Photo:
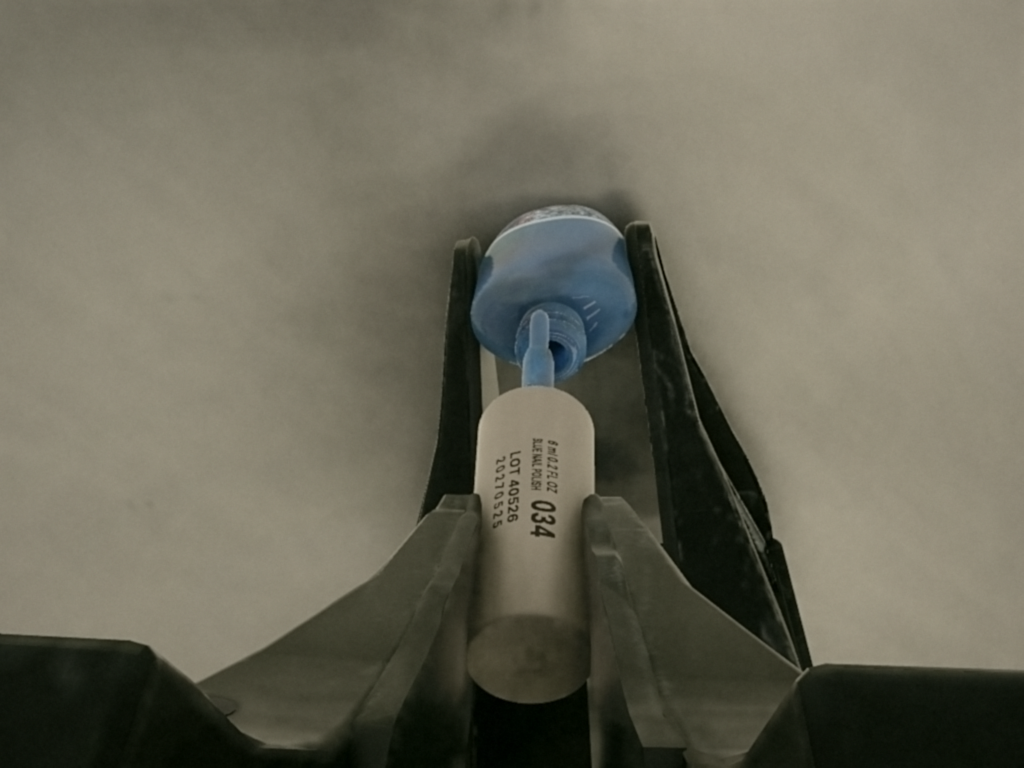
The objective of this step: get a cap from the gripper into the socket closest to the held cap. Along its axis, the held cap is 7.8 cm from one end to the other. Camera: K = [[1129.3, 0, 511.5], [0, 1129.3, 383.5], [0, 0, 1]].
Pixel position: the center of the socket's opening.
(549, 357)
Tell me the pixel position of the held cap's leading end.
(539, 313)
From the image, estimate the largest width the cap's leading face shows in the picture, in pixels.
16 px
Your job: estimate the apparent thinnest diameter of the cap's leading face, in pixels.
14 px
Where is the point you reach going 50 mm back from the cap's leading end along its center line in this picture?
(533, 503)
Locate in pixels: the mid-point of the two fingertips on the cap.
(533, 488)
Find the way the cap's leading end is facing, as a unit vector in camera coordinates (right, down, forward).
[0.04, -0.56, 0.83]
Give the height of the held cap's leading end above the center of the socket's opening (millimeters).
3.3 mm
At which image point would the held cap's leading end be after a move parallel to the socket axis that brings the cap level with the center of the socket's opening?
(540, 305)
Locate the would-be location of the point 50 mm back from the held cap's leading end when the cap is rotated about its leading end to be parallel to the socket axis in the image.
(529, 471)
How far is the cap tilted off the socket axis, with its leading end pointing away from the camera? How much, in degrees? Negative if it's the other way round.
-6
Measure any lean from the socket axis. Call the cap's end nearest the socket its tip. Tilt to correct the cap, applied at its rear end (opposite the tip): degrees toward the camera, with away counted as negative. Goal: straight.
6°
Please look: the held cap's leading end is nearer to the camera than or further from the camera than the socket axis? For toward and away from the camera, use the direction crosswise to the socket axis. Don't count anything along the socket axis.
nearer
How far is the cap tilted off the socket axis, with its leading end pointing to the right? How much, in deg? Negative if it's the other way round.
-1
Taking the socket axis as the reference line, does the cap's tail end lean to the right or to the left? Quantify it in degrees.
right, 1°
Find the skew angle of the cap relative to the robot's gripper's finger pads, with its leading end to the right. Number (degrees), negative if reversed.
0
